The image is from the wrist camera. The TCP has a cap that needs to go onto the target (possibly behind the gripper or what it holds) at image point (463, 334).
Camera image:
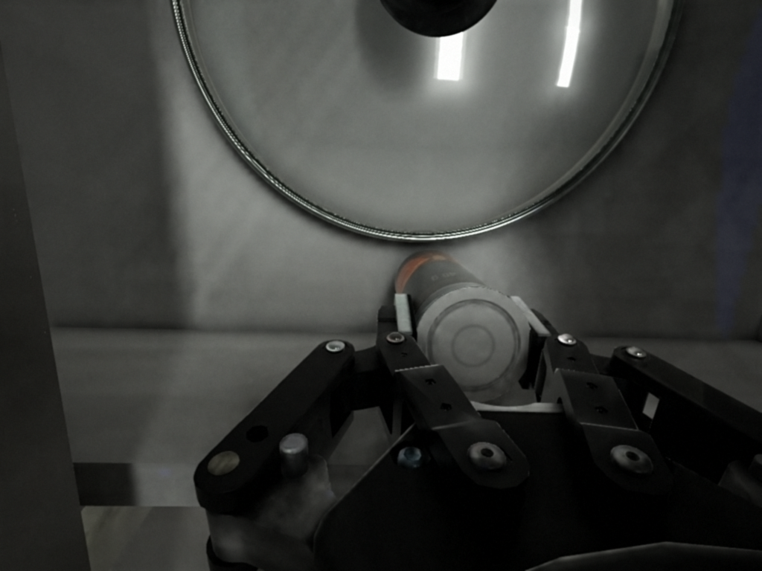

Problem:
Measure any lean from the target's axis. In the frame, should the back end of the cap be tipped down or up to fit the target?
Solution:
down
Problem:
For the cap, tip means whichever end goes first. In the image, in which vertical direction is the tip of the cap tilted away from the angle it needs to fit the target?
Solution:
Down
